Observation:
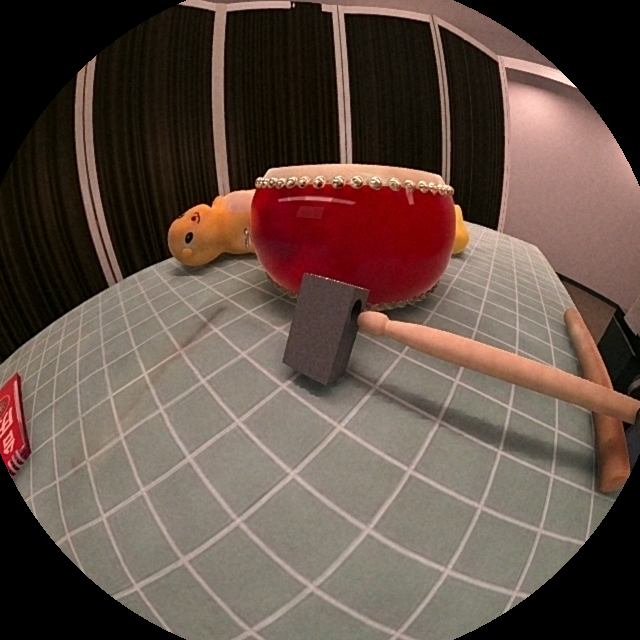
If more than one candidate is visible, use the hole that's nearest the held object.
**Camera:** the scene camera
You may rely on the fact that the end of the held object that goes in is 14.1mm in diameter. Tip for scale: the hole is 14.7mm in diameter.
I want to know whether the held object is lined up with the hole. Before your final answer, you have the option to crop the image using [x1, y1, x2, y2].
[350, 280, 450, 380]
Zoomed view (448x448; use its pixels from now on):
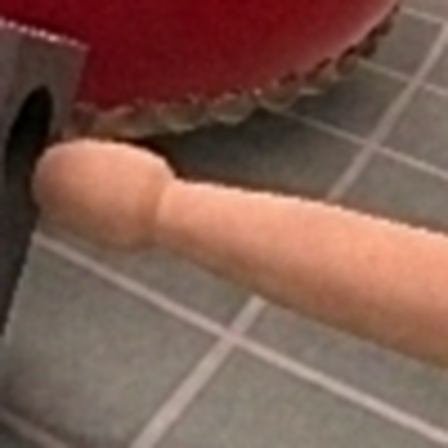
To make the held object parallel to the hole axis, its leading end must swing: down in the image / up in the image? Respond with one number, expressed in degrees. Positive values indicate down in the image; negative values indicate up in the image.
-1.8
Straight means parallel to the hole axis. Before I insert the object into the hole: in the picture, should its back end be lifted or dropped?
Dropped
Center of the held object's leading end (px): [39, 173]
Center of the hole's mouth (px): [28, 137]
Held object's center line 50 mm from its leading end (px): [392, 286]
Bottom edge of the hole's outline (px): [10, 189]
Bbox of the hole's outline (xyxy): [2, 85, 52, 189]
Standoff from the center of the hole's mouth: 0.0022 m
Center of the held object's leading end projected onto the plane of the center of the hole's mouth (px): [25, 168]
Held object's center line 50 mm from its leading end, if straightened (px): [388, 298]
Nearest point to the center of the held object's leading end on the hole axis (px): [43, 142]
